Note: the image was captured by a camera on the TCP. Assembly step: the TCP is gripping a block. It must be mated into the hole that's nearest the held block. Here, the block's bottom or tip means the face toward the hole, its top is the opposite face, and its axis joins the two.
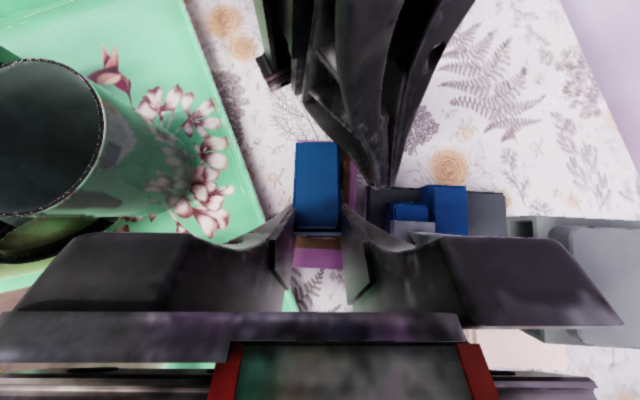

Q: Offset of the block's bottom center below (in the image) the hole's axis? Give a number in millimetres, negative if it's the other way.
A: -1

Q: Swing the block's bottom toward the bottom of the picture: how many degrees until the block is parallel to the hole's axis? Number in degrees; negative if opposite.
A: -10

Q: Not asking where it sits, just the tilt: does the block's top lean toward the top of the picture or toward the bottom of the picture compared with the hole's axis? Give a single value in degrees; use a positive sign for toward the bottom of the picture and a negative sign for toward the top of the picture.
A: -10

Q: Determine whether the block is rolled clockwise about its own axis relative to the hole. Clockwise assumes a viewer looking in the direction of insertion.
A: no

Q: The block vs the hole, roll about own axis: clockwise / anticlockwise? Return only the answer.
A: anticlockwise
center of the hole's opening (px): [323, 197]
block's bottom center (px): [318, 193]
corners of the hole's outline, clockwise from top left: [304, 156], [345, 158], [342, 239], [299, 237]
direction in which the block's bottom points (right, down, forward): [0.02, 0.29, 0.96]
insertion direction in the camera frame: [0.01, 0.12, 0.99]

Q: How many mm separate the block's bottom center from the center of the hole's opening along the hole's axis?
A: Hard to tell when looking along the axis: about 2 to 19 mm. A look from the side would settle it.
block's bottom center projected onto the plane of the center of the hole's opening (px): [318, 195]
